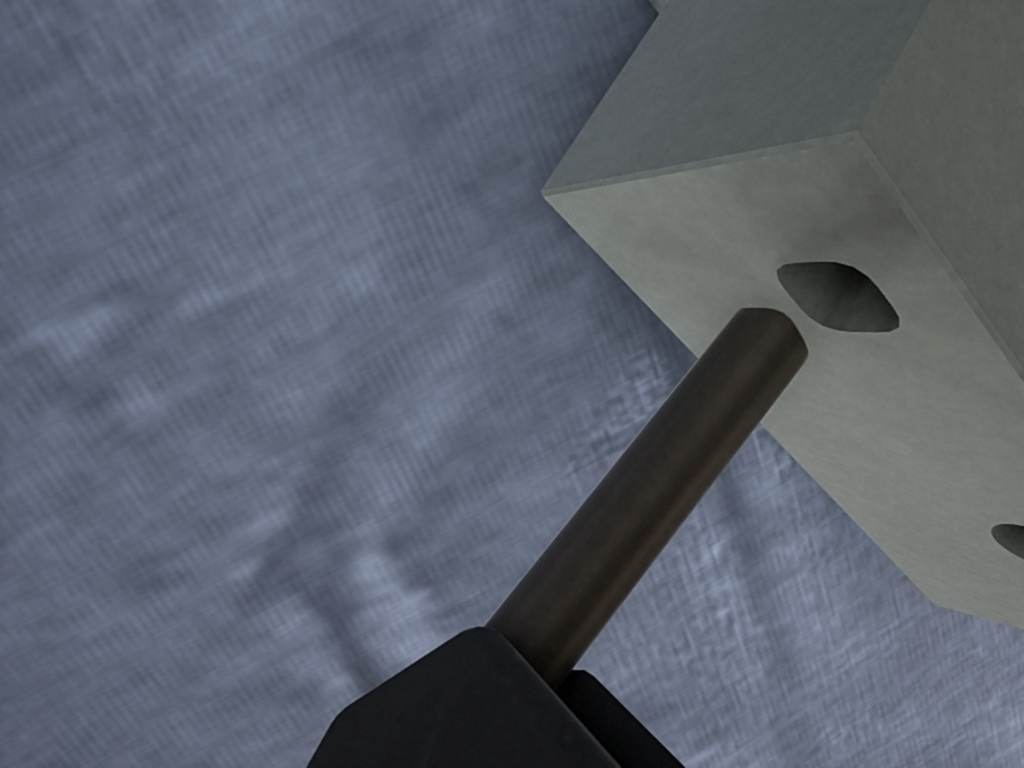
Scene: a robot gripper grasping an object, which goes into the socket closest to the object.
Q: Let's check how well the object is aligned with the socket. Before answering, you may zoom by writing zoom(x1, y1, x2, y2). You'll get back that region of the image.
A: zoom(494, 40, 1024, 570)
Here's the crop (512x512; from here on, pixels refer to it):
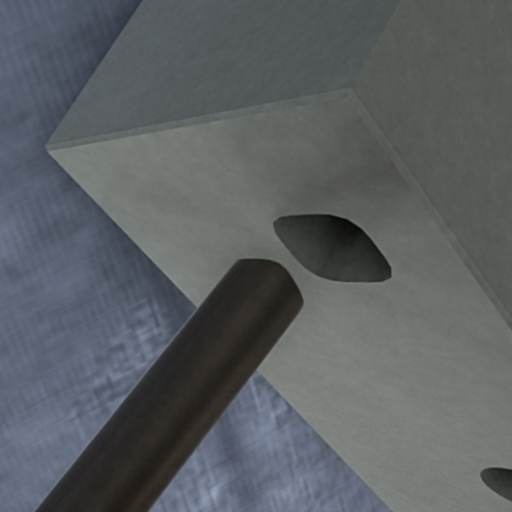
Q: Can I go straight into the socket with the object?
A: Not yet. Tilt the object's rear end 7.7° right and 4.8° farther from the camera, pivoting on its leading end. Shift the object 0.003 m right. Then push it straight in.
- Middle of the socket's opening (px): (331, 249)
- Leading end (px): (272, 279)
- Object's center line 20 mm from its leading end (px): (143, 444)
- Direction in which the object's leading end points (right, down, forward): [0.63, -0.71, 0.32]
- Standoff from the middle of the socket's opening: 0.005 m
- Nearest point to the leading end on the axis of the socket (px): (305, 297)
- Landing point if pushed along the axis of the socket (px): (298, 231)
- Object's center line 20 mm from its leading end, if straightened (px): (168, 467)
